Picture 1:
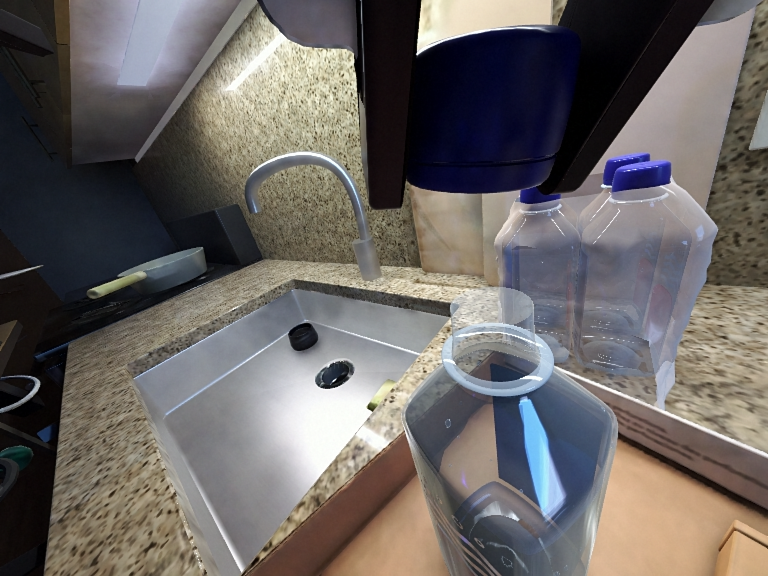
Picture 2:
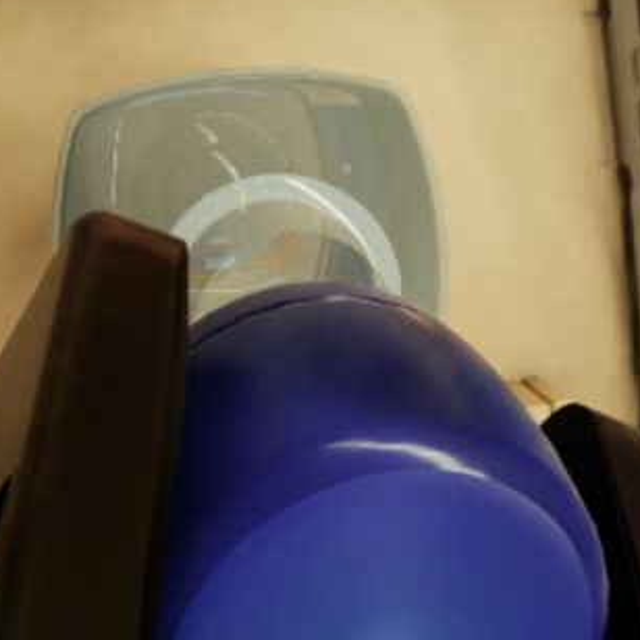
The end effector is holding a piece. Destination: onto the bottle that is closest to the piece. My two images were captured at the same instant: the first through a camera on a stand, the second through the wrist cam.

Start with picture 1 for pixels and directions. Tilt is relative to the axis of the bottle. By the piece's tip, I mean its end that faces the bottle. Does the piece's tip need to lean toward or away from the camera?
It needs to lean toward the camera.
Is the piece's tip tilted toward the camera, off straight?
No.
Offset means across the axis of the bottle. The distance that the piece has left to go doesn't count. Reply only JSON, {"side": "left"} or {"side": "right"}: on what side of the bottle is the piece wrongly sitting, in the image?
{"side": "left"}
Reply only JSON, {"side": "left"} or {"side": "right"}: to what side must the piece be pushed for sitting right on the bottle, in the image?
{"side": "right"}
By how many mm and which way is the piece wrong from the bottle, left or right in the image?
2 mm left
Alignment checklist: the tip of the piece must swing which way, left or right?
right
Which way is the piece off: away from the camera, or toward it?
toward
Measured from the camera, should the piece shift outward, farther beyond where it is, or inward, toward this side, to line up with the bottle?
Outward
